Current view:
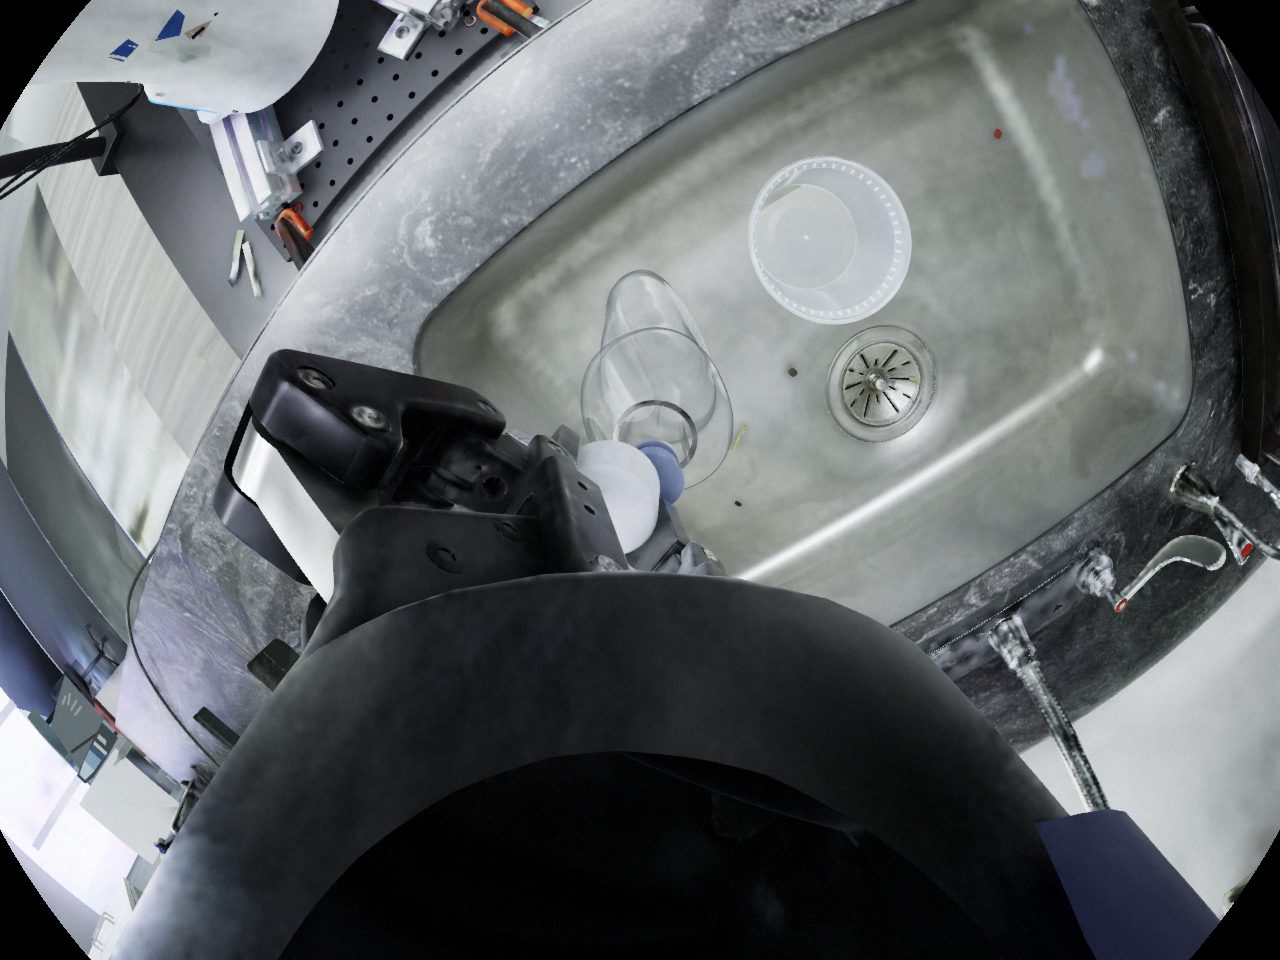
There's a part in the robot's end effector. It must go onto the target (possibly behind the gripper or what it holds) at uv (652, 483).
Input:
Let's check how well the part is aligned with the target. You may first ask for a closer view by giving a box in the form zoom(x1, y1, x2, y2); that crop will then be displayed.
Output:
zoom(470, 390, 720, 640)
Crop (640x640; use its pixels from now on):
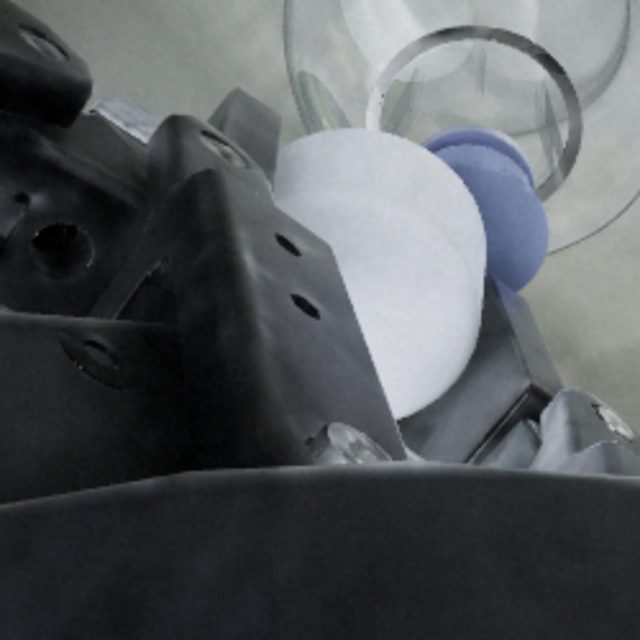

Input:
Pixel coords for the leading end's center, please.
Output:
(357,245)

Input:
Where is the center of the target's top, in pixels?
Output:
(466,238)

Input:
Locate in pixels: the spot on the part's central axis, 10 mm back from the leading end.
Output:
(348,285)

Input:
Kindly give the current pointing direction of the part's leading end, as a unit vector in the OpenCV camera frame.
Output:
[0.06, -0.46, 0.89]

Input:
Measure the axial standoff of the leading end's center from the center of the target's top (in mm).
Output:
1.0

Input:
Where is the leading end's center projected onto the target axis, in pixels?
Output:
(466,242)

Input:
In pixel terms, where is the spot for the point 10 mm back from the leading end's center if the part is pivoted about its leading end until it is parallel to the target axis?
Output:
(348,287)

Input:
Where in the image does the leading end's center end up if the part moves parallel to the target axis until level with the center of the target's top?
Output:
(358,242)

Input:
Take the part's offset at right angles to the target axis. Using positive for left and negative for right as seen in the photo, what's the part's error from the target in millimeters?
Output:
+13.2 mm

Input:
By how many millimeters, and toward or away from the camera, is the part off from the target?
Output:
2.8 mm away from the camera.

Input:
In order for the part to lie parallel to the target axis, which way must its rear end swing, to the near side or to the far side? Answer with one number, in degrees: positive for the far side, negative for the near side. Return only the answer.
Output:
1.3
